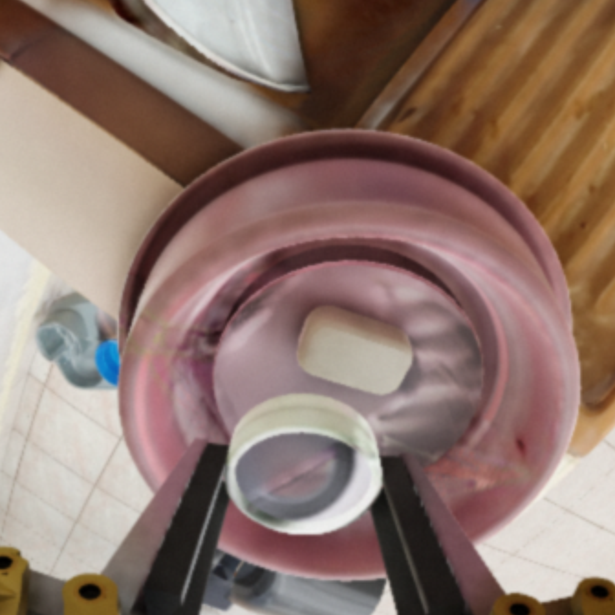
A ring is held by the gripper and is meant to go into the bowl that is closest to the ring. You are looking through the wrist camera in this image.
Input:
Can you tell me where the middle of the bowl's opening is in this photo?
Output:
[353, 456]
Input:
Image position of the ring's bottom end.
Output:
[304, 452]
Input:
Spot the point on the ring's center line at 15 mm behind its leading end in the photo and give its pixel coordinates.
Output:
[303, 483]
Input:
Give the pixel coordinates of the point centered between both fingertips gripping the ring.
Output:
[302, 475]
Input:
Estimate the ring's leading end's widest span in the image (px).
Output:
145 px
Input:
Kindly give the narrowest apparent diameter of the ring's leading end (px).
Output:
109 px
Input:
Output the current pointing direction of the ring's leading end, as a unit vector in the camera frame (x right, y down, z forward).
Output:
[-0.05, -0.30, 0.95]
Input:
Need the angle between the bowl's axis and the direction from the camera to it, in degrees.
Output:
41°
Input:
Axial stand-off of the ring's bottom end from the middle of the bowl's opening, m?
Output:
0.0017 m
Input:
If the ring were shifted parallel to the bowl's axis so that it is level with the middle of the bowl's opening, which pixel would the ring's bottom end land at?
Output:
[304, 449]
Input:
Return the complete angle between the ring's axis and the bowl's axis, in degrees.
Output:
2°
